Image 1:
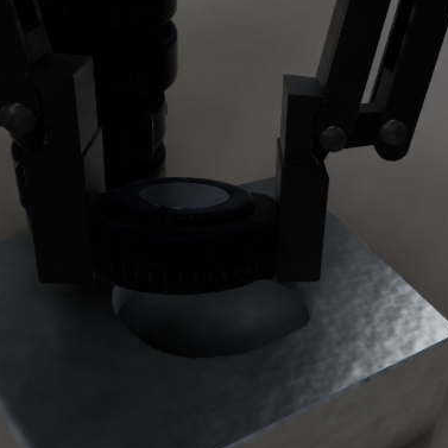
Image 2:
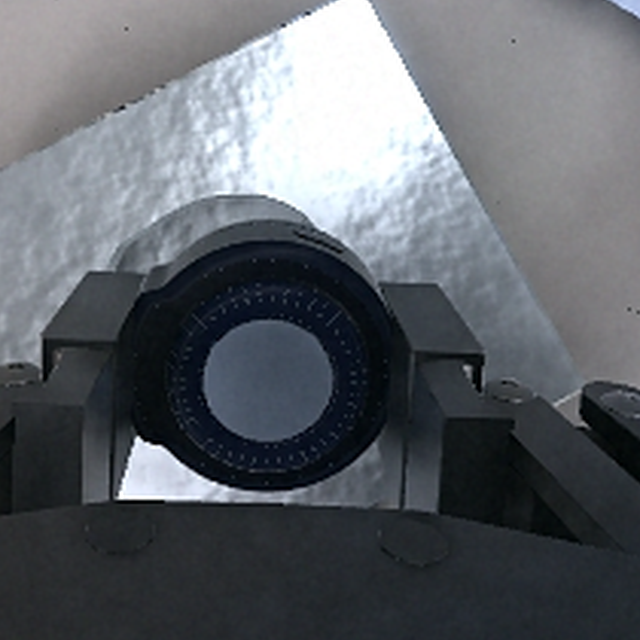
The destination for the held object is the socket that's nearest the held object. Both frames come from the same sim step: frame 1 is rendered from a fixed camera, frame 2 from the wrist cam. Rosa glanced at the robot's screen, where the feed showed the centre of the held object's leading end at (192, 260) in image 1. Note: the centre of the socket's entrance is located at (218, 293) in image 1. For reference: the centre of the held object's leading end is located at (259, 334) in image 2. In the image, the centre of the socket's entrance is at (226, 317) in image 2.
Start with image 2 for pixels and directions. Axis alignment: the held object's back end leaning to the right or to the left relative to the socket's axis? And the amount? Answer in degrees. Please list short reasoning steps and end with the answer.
Leading end at (259, 334)
10 mm back along its center line: (259, 372)
If it were straight, that would be at (258, 344)
The difference has a component of 1.2 px to the right
At about 9.2 px/mm, that's 1.2 / 9.2 = 0.1 mm
Its back end leans asin(0.1 / 10) = 1° that way, so its leading end points to the left
Answer: Right, 1°
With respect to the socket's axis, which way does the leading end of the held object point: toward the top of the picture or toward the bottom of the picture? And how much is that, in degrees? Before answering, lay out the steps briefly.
Leading end at (259, 334)
10 mm back along its center line: (259, 372)
If it were straight, that would be at (258, 344)
The difference has a component of 28.0 px toward the bottom of the picture
At about 9.49 px/mm, that's 28.0 / 9.49 = 3.0 mm
Its back end leans asin(3.0 / 10) = 17° that way, so its leading end points toward the top of the picture
Answer: Up, 17°
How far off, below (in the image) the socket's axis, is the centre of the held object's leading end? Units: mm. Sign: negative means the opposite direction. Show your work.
Leading end at (259, 334), socket at (226, 317)
Gap along the axis ≈ 6.4 mm
Pushed straight in, it lands at (260, 329)
Its miss has a component of 12.2 px toward the bottom of the picture
Scale that way ≈ 7.97 px/mm
Offset = 12.2 / 7.97 = 1.5 mm
Answer: 1.5
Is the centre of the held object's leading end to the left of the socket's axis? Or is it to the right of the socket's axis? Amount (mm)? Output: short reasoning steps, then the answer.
Leading end at (259, 334), socket at (226, 317)
Gap along the axis ≈ 6.4 mm
Pushed straight in, it lands at (260, 329)
Its miss has a component of 34.5 px to the right
Scale that way ≈ 7.78 px/mm
Offset = 34.5 / 7.78 = 4.4 mm
Answer: Right, 4.4 mm
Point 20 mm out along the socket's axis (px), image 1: (221, 204)
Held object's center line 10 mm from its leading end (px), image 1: (191, 206)
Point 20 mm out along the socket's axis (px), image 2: (215, 333)
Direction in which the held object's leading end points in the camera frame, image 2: [-0.01, -0.15, 0.99]
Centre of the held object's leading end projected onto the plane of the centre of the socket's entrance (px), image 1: (192, 287)
